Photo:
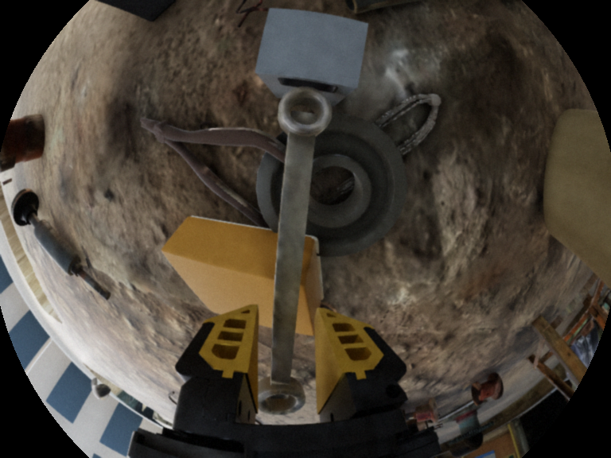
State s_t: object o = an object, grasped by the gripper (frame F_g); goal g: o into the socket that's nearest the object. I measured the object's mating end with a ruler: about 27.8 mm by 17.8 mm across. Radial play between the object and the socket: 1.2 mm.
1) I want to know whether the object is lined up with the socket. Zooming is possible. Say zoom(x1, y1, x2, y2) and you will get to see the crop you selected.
zoom(170, 40, 390, 260)
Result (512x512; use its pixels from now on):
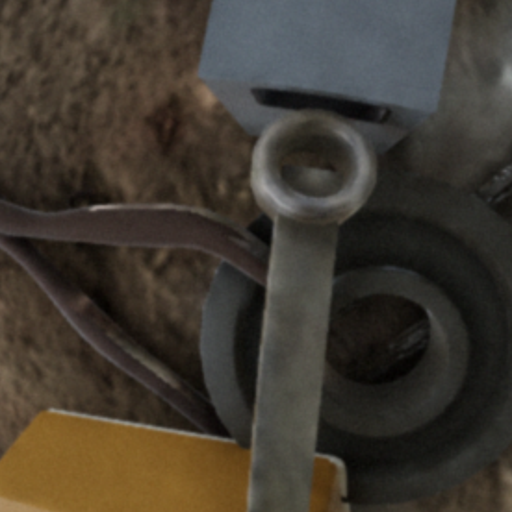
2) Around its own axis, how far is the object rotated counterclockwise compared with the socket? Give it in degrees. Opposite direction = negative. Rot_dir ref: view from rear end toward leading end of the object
-8
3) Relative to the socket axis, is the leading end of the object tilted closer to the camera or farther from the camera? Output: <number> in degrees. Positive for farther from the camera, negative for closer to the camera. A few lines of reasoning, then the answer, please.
If it were straight, the object would be seen about 80° from end-on
It's seen about 62° from end-on
Its rear end leans 80 - 62 = 18° closer to the camera, so its leading end points farther from the camera
=> 18
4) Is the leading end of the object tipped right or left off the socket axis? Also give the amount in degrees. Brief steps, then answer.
Leading end at (316, 120)
50 mm back along its center line: (297, 321)
If it were straight, that would be at (283, 316)
The difference has a component of 14.1 px right
At about 4.22 px/mm, that's 14.1 / 4.22 = 3.3 mm
Its rear end leans asin(3.3 / 50) = 4° that way, so its leading end points left
=> Left, 4°
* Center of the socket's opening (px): (321, 105)
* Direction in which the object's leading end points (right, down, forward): [0.08, -0.99, -0.15]
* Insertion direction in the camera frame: [0.16, -0.89, -0.43]
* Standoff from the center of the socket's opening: 4.6 mm
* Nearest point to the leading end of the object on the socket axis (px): (318, 122)
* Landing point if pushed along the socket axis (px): (319, 103)
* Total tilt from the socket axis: 18°
